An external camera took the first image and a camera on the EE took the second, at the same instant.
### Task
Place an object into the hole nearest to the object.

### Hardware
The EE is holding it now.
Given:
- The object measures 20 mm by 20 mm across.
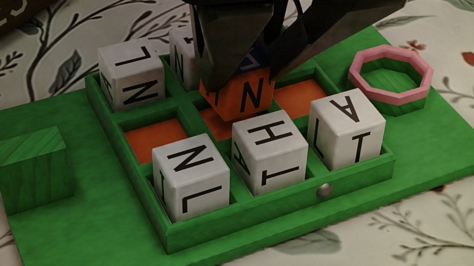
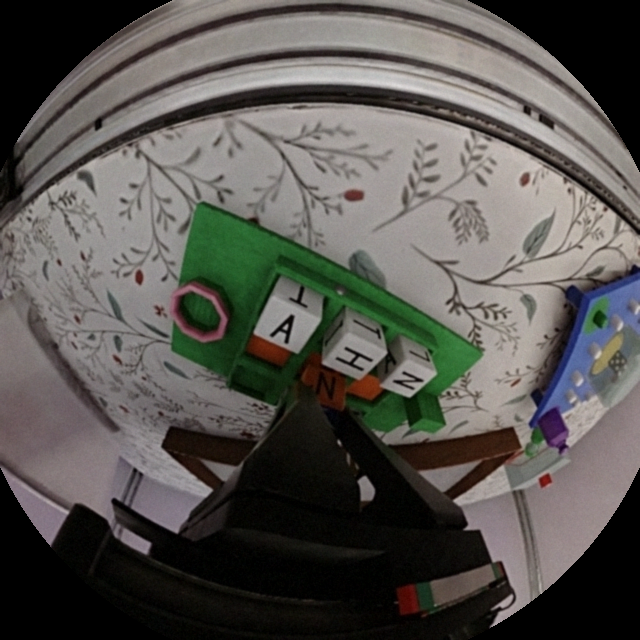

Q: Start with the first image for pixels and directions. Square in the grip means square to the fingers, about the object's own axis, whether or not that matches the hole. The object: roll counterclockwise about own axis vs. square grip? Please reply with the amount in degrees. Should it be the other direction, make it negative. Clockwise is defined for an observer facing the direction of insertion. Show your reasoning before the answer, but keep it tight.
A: Across its leading end, its midline runs from (210, 107) to (257, 94)
Square in the fingers, that would run from (208, 103) to (259, 97)
So it's rolled about 13° counterclockwise
Final answer: 13
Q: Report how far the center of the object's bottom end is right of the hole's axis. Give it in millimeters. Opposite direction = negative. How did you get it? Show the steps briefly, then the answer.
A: Leading end at (234, 100), hole at (233, 112)
Gap along the axis ≈ 5.9 mm
Pushed straight in, it lands at (234, 112)
Its miss has a component of 1.0 px right
Scale that way ≈ 2.69 px/mm
Offset = 1.0 / 2.69 = 0.4 mm
Final answer: 0.4
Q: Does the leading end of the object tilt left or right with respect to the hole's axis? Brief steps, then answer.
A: Leading end at (234, 100)
10 mm back along its center line: (237, 79)
If it were straight, that would be at (235, 79)
The difference has a component of 2.4 px right
At about 2.78 px/mm, that's 2.4 / 2.78 = 0.9 mm
Its back end leans asin(0.9 / 10) = 5° that way, so its leading end points left
Final answer: Left
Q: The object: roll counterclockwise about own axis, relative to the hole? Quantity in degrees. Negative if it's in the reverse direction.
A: 6
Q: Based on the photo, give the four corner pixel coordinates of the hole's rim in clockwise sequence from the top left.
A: (191, 101), (247, 85), (275, 123), (217, 140)
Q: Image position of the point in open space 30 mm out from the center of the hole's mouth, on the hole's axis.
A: (234, 48)
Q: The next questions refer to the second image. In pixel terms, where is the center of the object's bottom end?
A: (320, 382)
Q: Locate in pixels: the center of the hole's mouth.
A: (321, 374)
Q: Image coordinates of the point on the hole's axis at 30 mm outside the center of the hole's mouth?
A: (317, 424)
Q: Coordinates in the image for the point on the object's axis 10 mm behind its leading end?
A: (317, 397)
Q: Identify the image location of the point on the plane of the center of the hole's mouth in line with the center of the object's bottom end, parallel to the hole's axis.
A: (321, 373)
